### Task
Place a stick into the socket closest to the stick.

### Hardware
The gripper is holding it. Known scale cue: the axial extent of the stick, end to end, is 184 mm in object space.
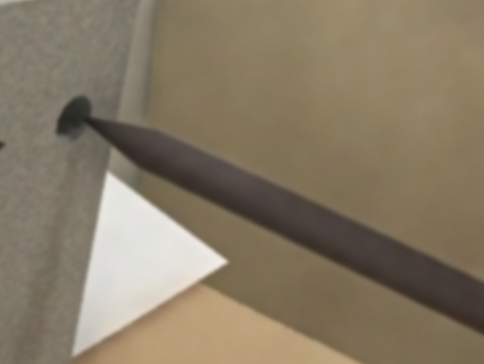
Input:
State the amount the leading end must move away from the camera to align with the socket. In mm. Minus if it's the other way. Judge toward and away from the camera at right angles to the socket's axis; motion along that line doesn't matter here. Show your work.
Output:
Leading end at [83, 117], socket at [74, 120]
Gap along the axis ≈ 0.2 mm
Pushed straight in, it lands at [82, 117]
Its miss has a component of 6.3 px away from the camera
Scale that way ≈ 2.96 px/mm
Offset = 6.3 / 2.96 = 2.1 mm
=> -2.1

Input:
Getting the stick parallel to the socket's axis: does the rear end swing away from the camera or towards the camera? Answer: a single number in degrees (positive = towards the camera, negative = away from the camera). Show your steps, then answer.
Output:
If it were straight, the stick would be seen about 57° from end-on
It's seen about 65° from end-on
Its rear end leans 65 - 57 = 8° away from the camera, so its leading end points towards the camera
=> 8
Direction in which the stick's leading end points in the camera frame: [-0.84, -0.41, 0.37]
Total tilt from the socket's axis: 9°
